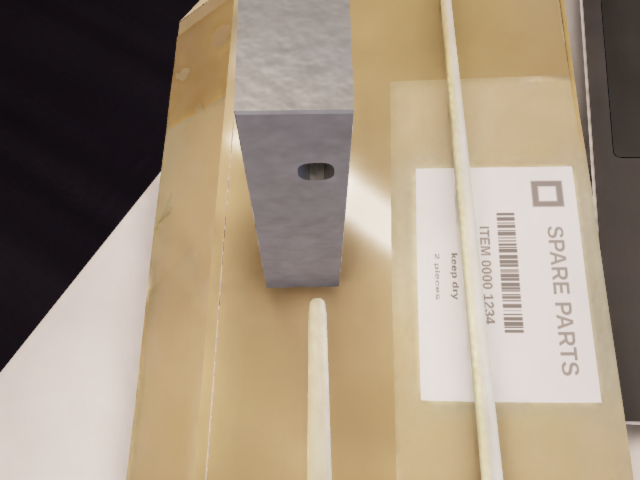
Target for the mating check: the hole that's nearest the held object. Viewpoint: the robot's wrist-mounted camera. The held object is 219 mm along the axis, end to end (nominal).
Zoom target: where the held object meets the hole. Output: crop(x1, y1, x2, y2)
crop(120, 150, 450, 480)
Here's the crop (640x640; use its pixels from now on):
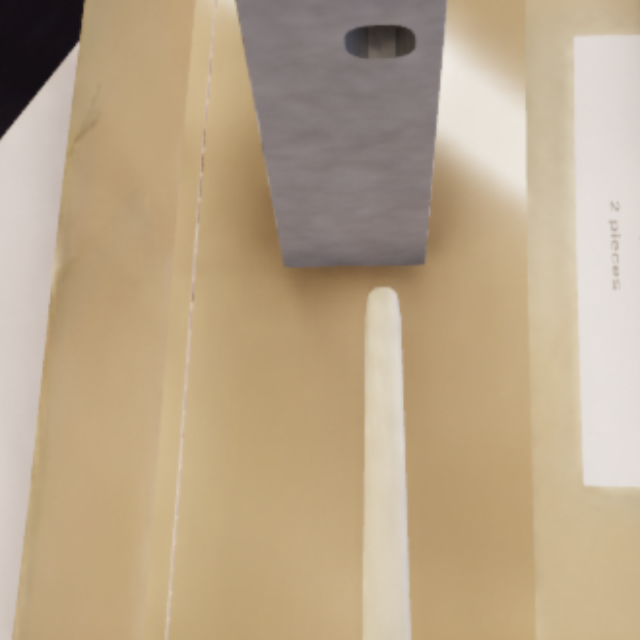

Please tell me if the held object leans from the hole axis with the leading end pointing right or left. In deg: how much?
0°

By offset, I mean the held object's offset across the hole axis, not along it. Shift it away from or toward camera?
Toward

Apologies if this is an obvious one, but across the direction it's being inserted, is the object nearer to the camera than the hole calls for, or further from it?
further

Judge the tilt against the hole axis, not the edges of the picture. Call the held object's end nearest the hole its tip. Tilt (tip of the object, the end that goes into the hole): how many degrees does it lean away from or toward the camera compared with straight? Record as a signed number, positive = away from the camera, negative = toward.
15°

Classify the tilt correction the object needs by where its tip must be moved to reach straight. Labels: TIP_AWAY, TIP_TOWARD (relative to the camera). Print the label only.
TIP_TOWARD
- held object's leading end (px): (382, 292)
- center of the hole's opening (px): (380, 42)
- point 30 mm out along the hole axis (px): (384, 293)
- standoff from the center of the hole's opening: 29.2 mm
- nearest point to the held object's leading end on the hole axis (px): (384, 287)
